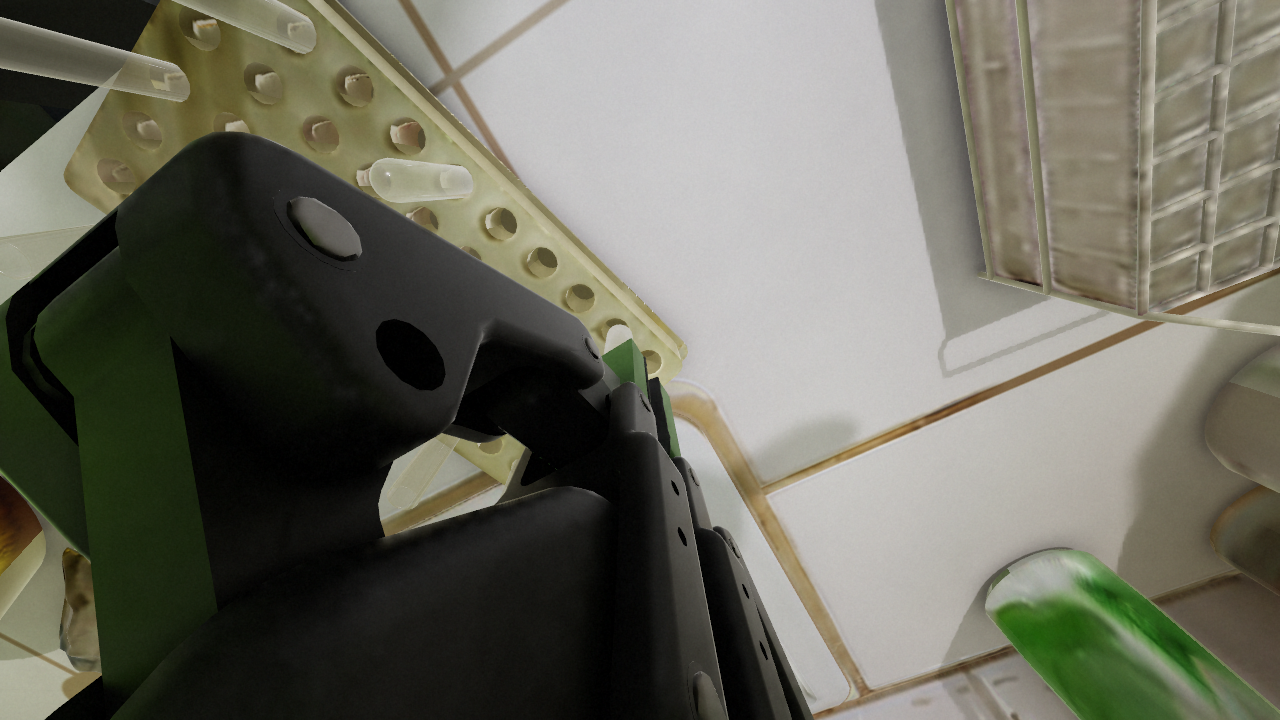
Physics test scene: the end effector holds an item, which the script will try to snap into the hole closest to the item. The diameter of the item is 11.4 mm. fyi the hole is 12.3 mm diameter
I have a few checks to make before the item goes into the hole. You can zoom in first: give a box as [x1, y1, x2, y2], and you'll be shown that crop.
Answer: [560, 290, 660, 390]
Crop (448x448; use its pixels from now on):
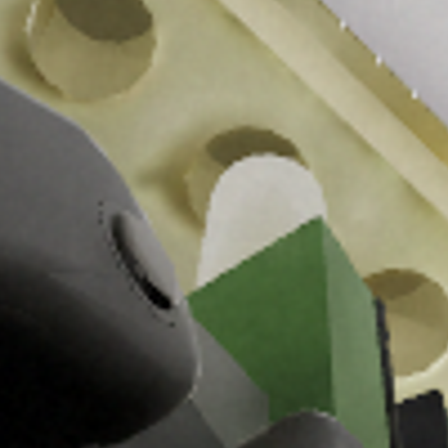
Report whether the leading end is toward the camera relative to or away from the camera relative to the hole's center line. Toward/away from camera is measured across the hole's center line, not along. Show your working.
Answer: Leading end at (267, 208), hole at (249, 185)
Gap along the axis ≈ 1.4 mm
Pushed straight in, it lands at (267, 203)
Its miss has a component of 16.5 px away from the camera
Scale that way ≈ 9.54 px/mm
Offset = 16.5 / 9.54 = 1.7 mm
Final answer: away
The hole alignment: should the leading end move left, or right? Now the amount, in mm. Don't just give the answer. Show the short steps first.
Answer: Leading end at (267, 208), hole at (249, 185)
Gap along the axis ≈ 1.4 mm
Pushed straight in, it lands at (267, 203)
Its miss has a component of 18.8 px right
Scale that way ≈ 10.12 px/mm
Offset = 18.8 / 10.12 = 1.9 mm
Final answer: left, 1.9 mm
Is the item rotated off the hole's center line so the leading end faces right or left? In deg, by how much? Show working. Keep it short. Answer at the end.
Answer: Leading end at (267, 208)
10 mm back along its center line: (264, 244)
If it were straight, that would be at (266, 244)
The difference has a component of 2.3 px left
At about 10.72 px/mm, that's 2.3 / 10.72 = 0.2 mm
Its rear end leans asin(0.2 / 10) = 1° that way, so its leading end points right
Final answer: right, 1°
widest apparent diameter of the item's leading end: 114 px
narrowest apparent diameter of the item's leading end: 108 px
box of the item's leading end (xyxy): [210, 153, 324, 261]
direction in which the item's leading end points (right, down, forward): [-0.02, -0.39, 0.92]
